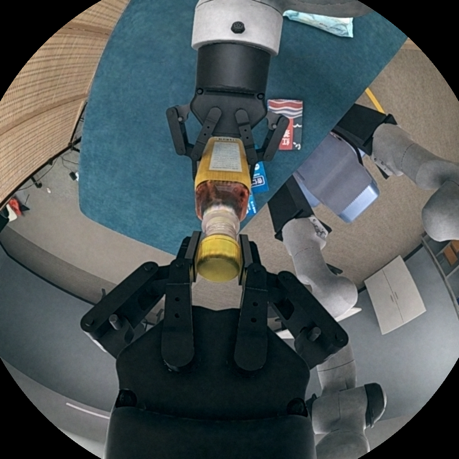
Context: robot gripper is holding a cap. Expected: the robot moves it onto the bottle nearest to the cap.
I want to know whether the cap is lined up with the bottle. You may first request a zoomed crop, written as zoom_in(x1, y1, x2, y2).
zoom_in(160, 200, 260, 300)
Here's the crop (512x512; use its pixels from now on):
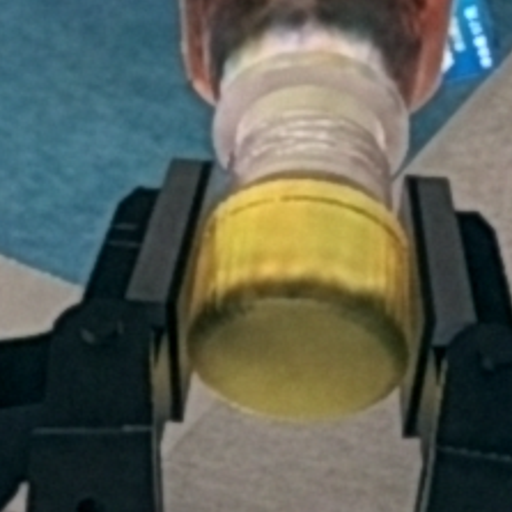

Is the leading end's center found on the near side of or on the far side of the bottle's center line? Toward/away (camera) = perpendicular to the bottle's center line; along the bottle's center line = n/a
near side

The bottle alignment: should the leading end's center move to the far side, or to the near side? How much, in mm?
2.0 mm to the far side

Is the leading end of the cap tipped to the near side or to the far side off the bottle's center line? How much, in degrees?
2 degrees to the far side

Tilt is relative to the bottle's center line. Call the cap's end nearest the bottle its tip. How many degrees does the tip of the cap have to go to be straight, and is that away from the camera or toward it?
2°, toward the camera

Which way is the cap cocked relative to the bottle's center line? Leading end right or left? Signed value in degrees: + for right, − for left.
1
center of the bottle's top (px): (306, 224)
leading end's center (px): (304, 250)
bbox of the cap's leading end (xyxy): [201, 175, 407, 313]
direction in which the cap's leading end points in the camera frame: [0.01, -0.67, 0.74]
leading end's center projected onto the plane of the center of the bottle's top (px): (306, 216)
